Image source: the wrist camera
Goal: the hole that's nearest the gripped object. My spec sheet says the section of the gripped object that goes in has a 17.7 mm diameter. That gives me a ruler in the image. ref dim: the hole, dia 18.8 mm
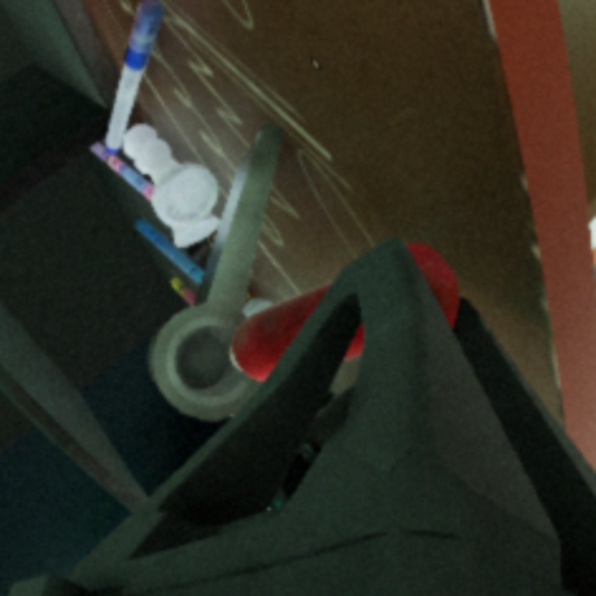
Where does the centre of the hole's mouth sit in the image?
(210, 361)
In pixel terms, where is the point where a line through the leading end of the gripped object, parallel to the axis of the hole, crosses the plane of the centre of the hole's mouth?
(240, 354)
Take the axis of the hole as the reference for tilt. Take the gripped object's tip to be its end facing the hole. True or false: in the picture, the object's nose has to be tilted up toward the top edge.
True
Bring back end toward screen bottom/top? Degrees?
Toward screen bottom, 12°
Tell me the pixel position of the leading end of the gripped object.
(243, 354)
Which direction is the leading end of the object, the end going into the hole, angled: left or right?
left
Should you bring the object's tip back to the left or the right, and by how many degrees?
The right, 23°
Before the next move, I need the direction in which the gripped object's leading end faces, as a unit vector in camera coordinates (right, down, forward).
[-0.68, 0.37, 0.64]
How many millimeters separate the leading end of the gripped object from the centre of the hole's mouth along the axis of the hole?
Can't tell exactly when looking along the axis: roughly 0 to 13 mm. A side view would help.
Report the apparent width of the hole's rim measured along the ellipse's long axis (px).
72
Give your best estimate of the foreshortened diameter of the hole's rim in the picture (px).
70
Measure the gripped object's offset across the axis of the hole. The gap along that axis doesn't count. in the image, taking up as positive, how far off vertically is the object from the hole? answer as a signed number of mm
+2.1 mm
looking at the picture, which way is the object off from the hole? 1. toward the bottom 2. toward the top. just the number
2
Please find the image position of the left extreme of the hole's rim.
(174, 360)
